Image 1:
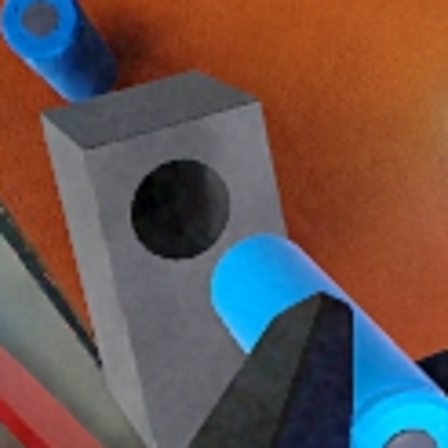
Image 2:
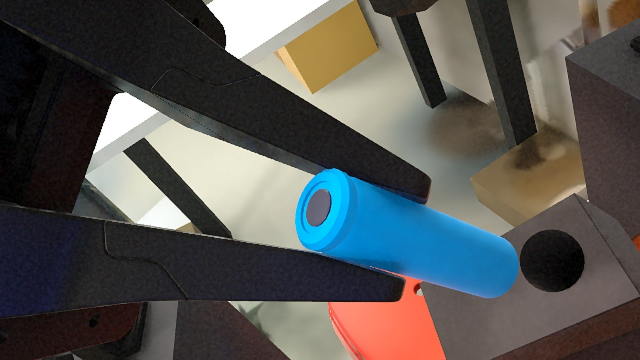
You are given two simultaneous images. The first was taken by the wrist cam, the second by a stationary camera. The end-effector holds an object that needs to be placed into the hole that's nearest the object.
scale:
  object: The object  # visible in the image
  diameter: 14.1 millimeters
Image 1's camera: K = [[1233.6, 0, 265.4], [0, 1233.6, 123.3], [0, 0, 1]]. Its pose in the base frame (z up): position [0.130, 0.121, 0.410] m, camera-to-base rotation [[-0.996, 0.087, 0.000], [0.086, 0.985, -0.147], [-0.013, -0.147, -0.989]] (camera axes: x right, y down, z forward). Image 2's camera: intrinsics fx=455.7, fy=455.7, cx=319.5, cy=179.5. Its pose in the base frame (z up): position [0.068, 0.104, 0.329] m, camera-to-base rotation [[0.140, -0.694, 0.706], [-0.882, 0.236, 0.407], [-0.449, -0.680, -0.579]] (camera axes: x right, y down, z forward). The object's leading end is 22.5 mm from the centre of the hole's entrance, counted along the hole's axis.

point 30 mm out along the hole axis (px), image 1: (251, 266)
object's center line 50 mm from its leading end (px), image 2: (316, 206)
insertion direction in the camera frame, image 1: [-0.36, -0.18, 0.91]
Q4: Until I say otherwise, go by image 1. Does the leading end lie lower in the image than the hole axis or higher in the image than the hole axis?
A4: lower
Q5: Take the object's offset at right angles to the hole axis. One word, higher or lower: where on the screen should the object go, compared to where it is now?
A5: higher
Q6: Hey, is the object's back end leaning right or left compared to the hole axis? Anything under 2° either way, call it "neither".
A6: left
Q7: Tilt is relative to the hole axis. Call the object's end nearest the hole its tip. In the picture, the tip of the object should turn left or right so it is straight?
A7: left
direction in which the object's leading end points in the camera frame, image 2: [0.78, 0.30, 0.54]
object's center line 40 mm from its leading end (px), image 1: (371, 414)
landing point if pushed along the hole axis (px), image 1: (206, 238)
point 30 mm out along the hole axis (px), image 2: (489, 237)
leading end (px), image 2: (491, 266)
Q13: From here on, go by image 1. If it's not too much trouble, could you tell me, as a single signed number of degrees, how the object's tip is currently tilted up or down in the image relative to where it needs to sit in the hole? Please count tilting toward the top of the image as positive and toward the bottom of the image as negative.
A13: +3.3°
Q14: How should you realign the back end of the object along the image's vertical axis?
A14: Tilt it up
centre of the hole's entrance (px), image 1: (181, 209)
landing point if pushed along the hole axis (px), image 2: (536, 280)
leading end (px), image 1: (259, 281)
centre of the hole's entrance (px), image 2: (550, 260)
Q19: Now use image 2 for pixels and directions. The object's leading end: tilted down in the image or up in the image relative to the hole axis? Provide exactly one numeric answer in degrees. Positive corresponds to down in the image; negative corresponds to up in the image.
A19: +1.0
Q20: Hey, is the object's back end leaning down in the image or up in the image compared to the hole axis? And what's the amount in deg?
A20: up, 1.0°
